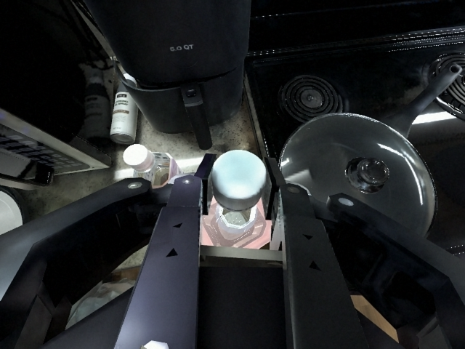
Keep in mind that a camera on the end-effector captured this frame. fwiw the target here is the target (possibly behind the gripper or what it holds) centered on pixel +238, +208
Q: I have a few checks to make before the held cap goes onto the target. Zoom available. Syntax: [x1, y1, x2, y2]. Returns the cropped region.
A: [180, 140, 300, 260]
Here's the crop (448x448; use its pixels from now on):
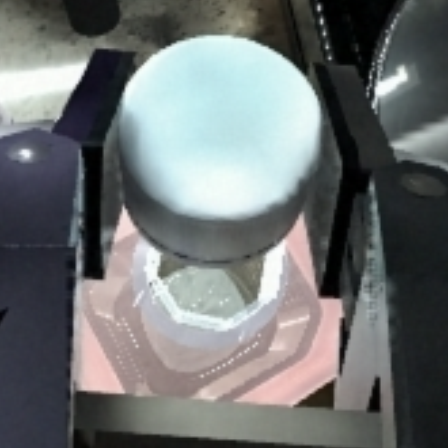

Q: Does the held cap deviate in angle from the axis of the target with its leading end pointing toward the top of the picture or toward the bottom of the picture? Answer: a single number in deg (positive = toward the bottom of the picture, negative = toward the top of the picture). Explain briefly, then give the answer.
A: Leading end at (214, 179)
20 mm back along its center line: (220, 131)
If it were straight, that would be at (219, 148)
The difference has a component of 16.9 px toward the top of the picture
At about 6.57 px/mm, that's 16.9 / 6.57 = 2.6 mm
Its back end leans asin(2.6 / 20) = 7° that way, so its leading end points toward the bottom of the picture
So: 7

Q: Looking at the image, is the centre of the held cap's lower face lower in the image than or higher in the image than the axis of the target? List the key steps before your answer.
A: Leading end at (214, 179), target at (216, 254)
Gap along the axis ≈ 11.9 mm
Pushed straight on, it lands at (211, 194)
Its miss has a component of 60.1 px toward the top of the picture
Scale that way ≈ 5.31 px/mm
Offset = 60.1 / 5.31 = 11.3 mm
So: Higher

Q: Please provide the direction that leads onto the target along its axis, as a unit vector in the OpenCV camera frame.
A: [-0.02, 0.30, 0.95]
